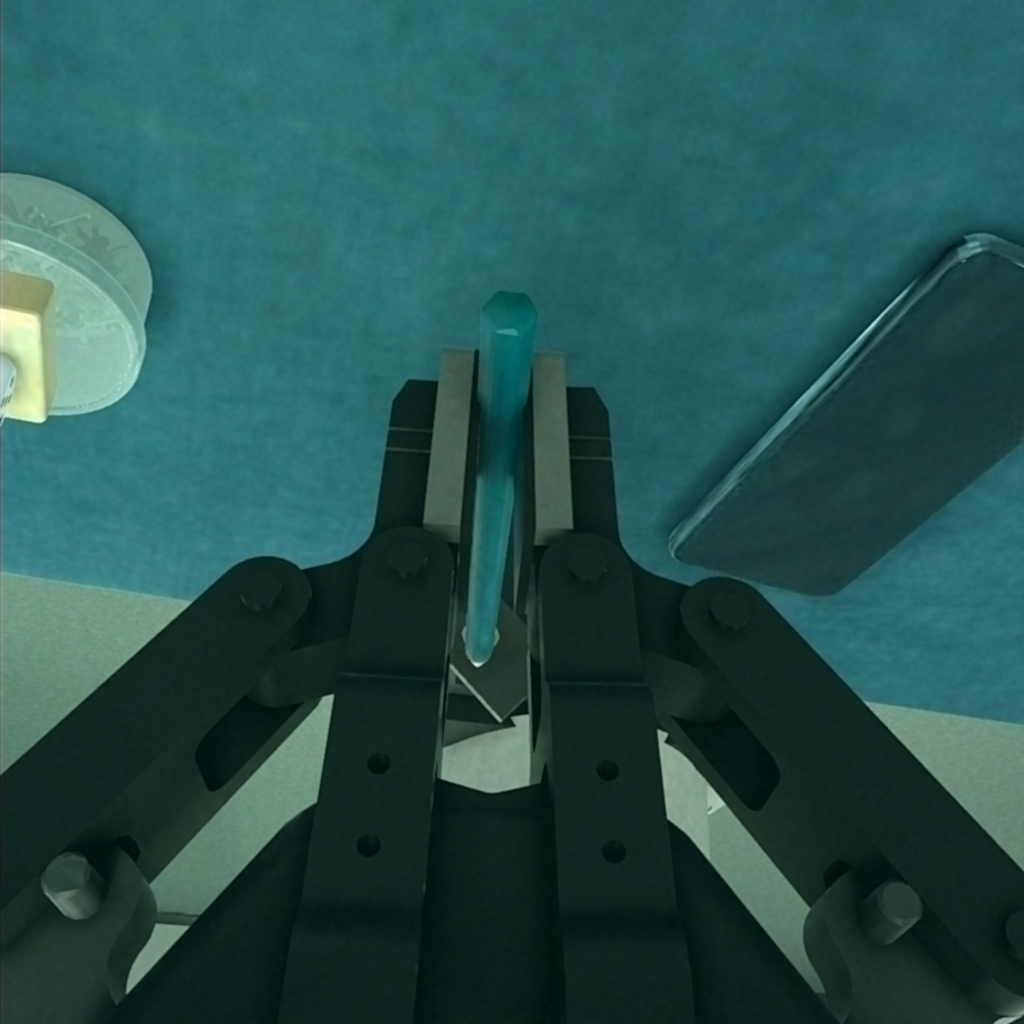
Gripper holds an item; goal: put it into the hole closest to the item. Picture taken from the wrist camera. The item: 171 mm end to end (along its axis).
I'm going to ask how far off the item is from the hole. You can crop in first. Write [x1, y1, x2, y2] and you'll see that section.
[390, 610, 540, 760]
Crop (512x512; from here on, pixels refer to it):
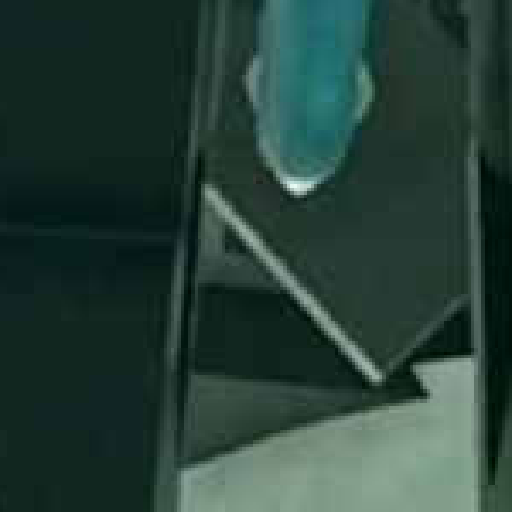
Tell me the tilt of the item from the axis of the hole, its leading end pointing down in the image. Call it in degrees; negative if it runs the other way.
11
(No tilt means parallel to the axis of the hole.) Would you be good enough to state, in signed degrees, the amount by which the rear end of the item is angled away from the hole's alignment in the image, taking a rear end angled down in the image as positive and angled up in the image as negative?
-11°
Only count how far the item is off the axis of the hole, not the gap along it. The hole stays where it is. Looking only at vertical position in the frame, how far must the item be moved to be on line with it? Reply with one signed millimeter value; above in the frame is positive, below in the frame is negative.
+9.0 mm
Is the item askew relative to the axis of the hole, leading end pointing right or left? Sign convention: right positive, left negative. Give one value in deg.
-1
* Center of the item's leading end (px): (297, 192)
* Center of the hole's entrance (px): (309, 86)
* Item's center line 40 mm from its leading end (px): (312, 41)
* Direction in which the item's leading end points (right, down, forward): [-0.06, 0.41, 0.91]
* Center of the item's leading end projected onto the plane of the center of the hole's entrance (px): (297, 194)
